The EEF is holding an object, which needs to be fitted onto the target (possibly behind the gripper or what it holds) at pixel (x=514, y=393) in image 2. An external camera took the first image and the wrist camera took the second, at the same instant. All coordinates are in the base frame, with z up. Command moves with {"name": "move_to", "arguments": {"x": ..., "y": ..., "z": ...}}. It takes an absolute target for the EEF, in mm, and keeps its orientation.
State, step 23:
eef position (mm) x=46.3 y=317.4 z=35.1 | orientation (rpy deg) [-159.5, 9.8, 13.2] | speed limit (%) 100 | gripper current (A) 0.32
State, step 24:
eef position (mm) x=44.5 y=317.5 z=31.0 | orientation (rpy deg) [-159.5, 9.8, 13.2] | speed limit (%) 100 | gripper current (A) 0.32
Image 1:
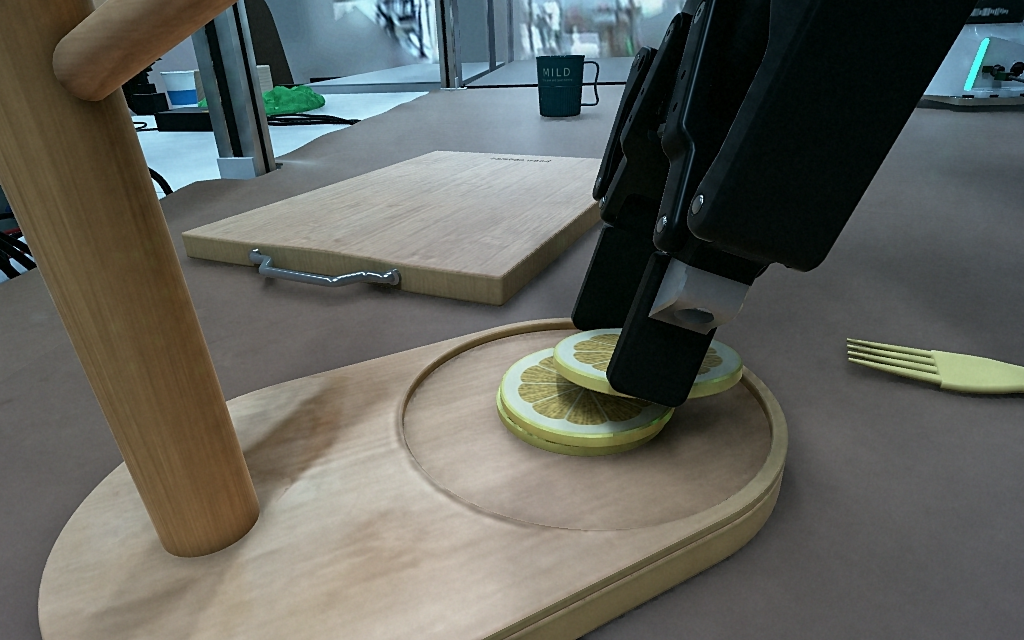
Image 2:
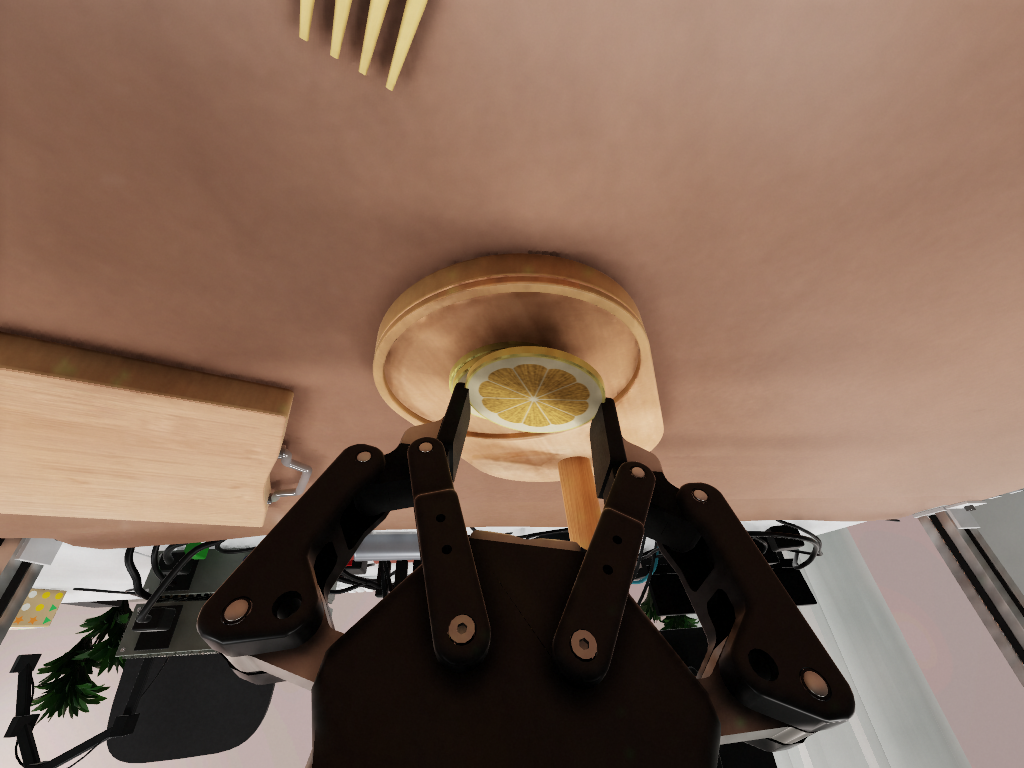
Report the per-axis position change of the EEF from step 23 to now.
x=-1.8 y=0.1 z=-4.1
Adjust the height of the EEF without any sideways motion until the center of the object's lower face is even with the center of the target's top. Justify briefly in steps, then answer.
Now at x=44.5 y=317.5 z=31.0
Move by x=0.0 y=0.0 z=-10.0
x: 44.5 + 0.0 = 44.5
y: 317.5 + 0.0 = 317.5
z: 31.0 - 10.0 = 21.0
Final answer: {"name": "move_to", "arguments": {"x": 44.5, "y": 317.5, "z": 21.0}}
